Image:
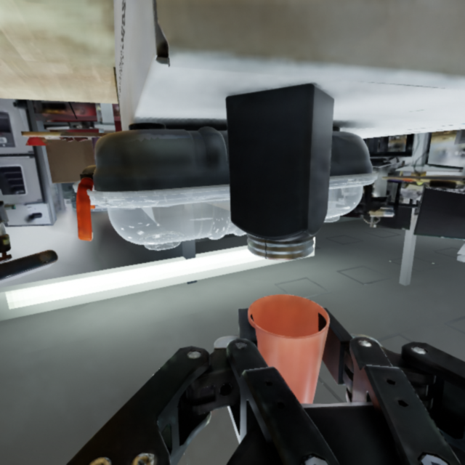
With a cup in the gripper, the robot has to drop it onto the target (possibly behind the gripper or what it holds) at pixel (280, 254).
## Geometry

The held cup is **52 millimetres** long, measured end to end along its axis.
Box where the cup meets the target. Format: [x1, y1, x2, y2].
[180, 200, 400, 420]
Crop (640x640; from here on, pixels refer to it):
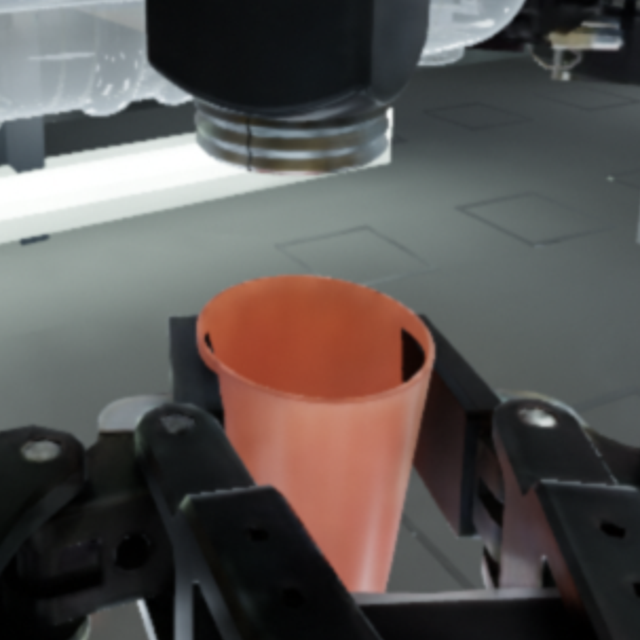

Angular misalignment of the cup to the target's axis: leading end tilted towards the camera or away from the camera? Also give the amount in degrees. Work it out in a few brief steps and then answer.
Leading end at (313, 327)
30 mm back along its center line: (306, 474)
If it were straight, that would be at (309, 475)
The difference has a component of 0.5 px away from the camera
At about 3.75 px/mm, that's 0.5 / 3.75 = 0.1 mm
Its tail end leans asin(0.1 / 30) = 0° that way
Answer: 0°

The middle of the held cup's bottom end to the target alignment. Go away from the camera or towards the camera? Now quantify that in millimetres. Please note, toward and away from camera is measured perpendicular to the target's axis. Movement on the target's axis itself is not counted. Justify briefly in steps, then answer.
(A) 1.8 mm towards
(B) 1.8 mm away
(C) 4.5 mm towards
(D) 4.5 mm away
Leading end at (313, 327), target at (291, 159)
Gap along the axis ≈ 31.2 mm
Pushed straight on, it lands at (317, 156)
Its miss has a component of 3.6 px away from the camera
Scale that way ≈ 1.95 px/mm
Offset = 3.6 / 1.95 = 1.8 mm
Answer: A

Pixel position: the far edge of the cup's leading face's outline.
(312, 273)

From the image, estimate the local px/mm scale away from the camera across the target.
2.0
